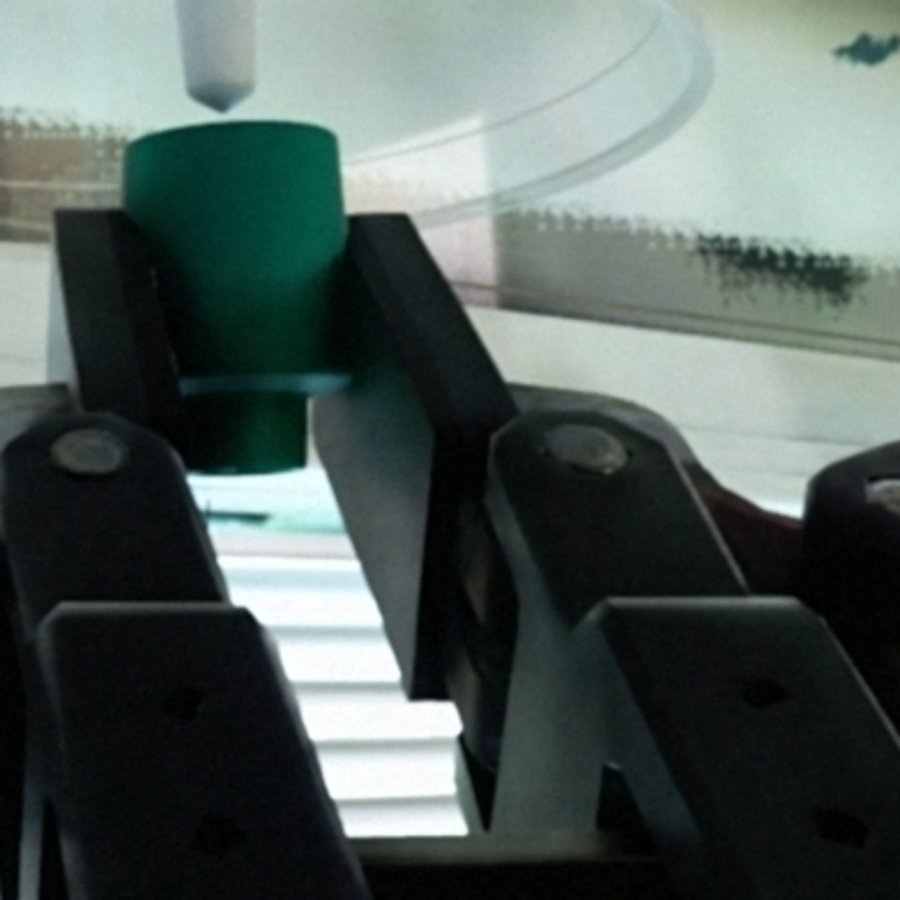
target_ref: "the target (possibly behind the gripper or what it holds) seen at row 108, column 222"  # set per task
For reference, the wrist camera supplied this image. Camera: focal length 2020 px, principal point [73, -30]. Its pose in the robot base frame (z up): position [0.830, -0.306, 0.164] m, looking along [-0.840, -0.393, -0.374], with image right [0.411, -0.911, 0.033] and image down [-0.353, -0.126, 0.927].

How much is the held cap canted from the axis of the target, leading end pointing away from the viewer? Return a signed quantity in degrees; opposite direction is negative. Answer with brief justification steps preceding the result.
If it were straight, the held cap would be seen about 73° from end-on
It's seen about 77° from end-on
Its rear end leans 77 - 73 = 4° away from the viewer, so its leading end points toward the viewer
Answer: -4
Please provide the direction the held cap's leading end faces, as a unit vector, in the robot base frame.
[0.07, 0.01, -1.00]
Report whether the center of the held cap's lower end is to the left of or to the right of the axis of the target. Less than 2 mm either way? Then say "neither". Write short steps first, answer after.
Leading end at [228, 139], target at [222, 108]
Gap along the axis ≈ 2.3 mm
Pushed straight on, it lands at [227, 114]
Its miss has a component of 4.7 px to the right
Scale that way ≈ 11.96 px/mm
Offset = 4.7 / 11.96 = 0.4 mm
Answer: neither
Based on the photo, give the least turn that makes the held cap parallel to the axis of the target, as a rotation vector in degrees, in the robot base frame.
[-1, 4, 0]
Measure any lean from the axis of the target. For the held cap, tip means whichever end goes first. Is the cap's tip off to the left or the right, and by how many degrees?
The right, 2°
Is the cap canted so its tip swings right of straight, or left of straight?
Right
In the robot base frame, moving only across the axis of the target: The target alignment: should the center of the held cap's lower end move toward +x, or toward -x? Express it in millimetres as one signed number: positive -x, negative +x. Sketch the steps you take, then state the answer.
Move to the right ≈ -0.4 mm, along [0.49, -0.87, 0.00]
Move away from the viewer ≈ -1.7 mm, along [-0.87, -0.49, 0.00]
x: -0.4 × 0.49 + -1.7 × -0.87 = 1.3 mm
Answer: -1.3
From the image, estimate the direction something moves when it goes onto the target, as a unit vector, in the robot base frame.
[0.00, 0.00, -1.00]
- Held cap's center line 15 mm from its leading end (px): [235, 319]
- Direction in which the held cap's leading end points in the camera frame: [-0.01, -0.95, 0.31]
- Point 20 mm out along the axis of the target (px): [237, 347]
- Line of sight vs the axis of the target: 72°
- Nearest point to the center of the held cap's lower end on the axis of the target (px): [223, 134]
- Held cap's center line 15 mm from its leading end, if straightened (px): [240, 317]
